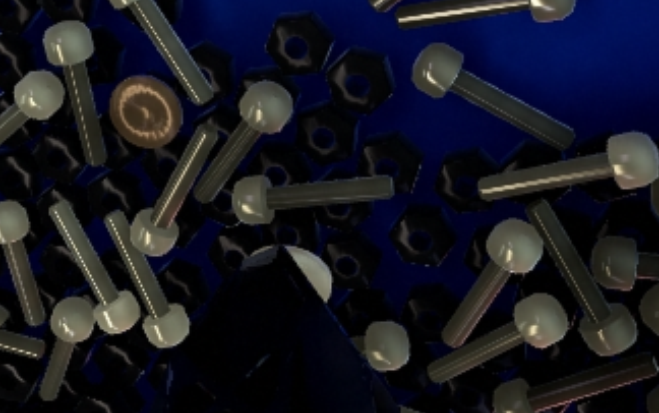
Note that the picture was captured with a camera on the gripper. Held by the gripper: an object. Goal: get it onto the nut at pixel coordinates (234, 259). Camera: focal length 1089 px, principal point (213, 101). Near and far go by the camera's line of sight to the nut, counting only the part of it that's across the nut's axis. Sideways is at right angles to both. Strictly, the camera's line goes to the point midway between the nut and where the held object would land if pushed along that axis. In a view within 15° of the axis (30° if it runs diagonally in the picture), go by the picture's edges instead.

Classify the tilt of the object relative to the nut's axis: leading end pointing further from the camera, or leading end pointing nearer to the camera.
nearer
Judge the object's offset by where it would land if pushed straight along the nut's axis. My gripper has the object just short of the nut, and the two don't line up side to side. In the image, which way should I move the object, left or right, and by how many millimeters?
Left, 7.1 mm
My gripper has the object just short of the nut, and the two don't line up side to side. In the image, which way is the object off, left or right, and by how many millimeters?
Right, 7.1 mm
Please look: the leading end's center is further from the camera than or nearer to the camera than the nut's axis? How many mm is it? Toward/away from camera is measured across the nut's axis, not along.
4.6 mm nearer
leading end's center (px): (287, 275)
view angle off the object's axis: 50°
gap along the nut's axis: 3.6 mm
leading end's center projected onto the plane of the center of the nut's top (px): (294, 261)
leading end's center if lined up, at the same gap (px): (226, 272)
